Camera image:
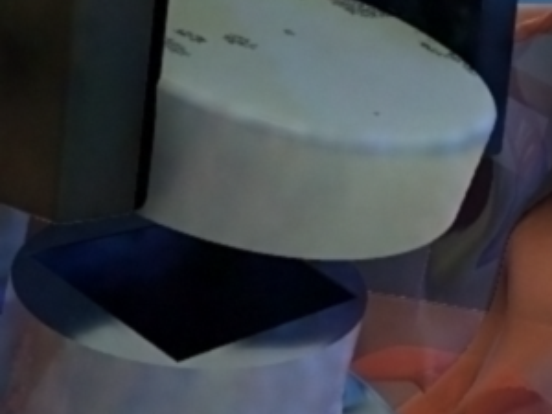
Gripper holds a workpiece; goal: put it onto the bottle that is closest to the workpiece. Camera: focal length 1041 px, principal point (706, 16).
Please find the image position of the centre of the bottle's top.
(202, 275)
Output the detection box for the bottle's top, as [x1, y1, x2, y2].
[10, 203, 368, 369]
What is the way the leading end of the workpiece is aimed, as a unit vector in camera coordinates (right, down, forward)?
[-0.40, 0.90, 0.18]
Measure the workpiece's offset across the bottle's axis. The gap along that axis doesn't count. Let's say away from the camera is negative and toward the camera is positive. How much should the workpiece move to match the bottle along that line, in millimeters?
+3 mm
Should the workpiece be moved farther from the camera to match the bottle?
No
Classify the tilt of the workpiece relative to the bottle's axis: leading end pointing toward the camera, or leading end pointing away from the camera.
away
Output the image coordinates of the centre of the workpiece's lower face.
(264, 144)
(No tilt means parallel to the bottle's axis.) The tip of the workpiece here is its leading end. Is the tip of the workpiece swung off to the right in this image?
No.
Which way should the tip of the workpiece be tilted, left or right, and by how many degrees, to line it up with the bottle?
Right, 5 degrees
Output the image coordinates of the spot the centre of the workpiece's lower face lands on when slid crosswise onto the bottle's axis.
(234, 152)
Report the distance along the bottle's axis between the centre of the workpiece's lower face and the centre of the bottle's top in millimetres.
13 mm
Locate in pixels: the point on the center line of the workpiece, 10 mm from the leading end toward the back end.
(298, 53)
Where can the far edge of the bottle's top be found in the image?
(222, 206)
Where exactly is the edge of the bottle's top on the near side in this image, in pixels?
(176, 368)
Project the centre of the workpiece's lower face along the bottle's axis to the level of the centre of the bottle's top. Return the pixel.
(233, 264)
